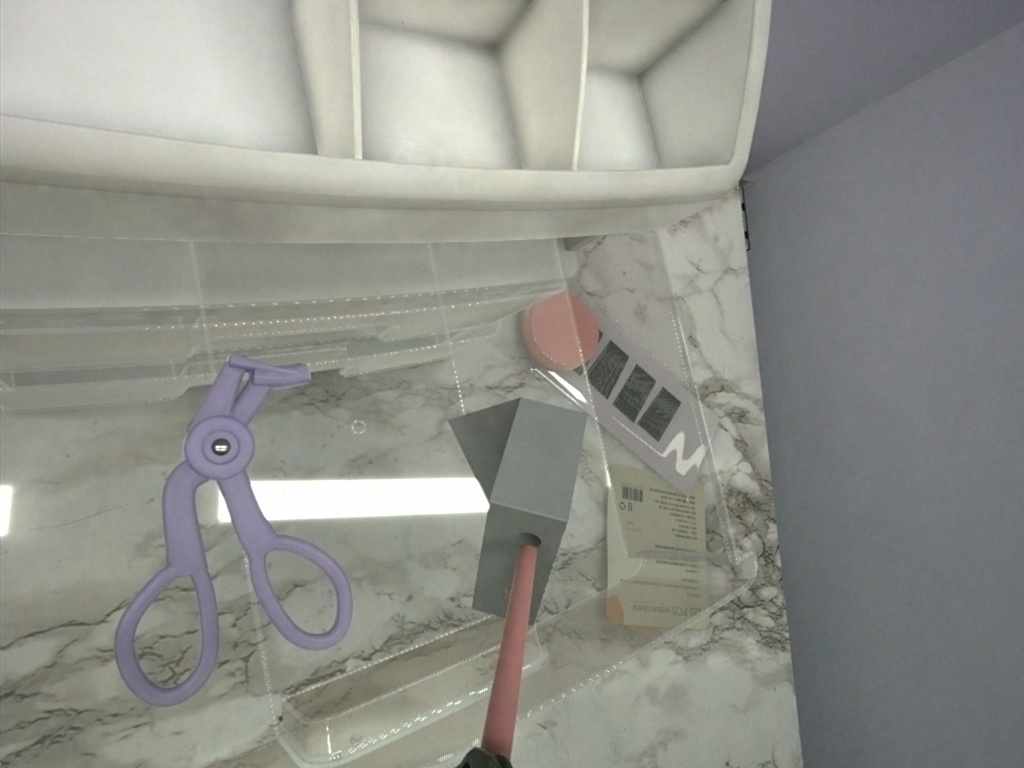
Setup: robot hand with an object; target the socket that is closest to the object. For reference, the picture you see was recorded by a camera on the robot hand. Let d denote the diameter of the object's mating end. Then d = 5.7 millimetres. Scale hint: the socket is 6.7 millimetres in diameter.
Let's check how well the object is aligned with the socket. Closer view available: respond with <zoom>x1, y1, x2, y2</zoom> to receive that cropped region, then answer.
<zoom>430, 480, 610, 660</zoom>
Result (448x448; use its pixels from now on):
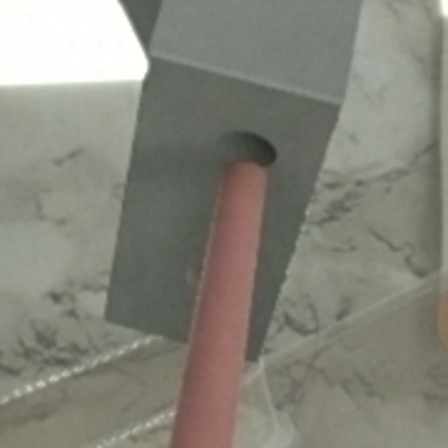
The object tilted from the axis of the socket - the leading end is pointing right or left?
Left
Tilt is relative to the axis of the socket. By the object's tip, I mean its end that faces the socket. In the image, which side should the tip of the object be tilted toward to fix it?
Right
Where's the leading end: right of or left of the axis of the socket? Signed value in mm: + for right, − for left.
0.3
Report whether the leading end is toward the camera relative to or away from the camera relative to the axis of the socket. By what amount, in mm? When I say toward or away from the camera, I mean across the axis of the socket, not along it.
1.5 mm away
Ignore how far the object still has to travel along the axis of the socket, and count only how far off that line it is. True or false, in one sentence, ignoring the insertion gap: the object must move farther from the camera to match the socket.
False, it must not move farther from the camera.
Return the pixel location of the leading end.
(245, 168)
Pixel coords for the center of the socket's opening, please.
(246, 149)
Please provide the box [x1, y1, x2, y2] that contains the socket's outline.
[216, 130, 277, 168]
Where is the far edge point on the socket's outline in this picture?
(242, 166)
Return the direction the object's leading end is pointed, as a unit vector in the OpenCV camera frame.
[0.16, -0.66, 0.73]
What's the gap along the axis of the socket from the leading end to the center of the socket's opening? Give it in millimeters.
1.3 mm
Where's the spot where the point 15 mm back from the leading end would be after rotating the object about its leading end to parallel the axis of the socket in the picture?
(216, 294)
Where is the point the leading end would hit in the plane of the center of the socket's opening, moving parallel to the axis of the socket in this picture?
(247, 158)
